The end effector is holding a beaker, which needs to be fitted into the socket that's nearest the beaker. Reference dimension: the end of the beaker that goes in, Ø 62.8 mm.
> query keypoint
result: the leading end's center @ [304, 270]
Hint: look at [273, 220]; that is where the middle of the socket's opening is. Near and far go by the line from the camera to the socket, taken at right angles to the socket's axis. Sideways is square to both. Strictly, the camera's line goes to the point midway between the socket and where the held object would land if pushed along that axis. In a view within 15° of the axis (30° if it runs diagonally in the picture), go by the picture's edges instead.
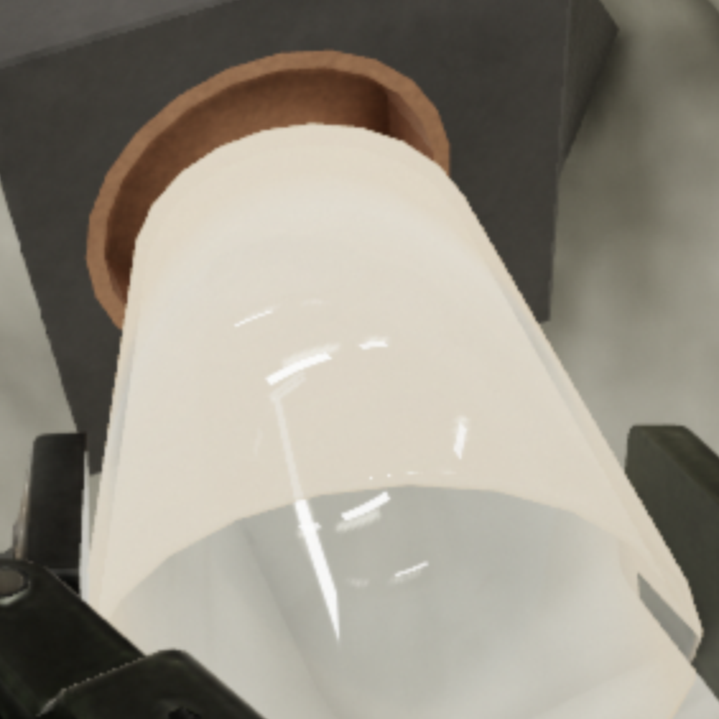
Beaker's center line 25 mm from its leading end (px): [322, 369]
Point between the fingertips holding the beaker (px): [345, 469]
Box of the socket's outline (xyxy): [104, 67, 433, 351]
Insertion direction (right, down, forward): [-0.27, -0.57, 0.78]
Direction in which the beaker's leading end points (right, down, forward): [0.00, -0.56, 0.83]
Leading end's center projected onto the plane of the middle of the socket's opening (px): [273, 220]
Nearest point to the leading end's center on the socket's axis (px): [304, 270]
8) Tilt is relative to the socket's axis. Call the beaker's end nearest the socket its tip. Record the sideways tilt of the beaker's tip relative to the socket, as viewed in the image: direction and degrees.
Right, 13°
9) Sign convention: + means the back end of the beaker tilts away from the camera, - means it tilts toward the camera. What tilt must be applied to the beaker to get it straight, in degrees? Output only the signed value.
+9
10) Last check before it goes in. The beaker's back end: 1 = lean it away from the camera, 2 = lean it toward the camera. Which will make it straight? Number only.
1
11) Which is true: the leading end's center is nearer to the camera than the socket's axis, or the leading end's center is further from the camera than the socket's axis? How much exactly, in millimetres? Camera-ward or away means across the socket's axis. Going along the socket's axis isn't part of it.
0.0 mm
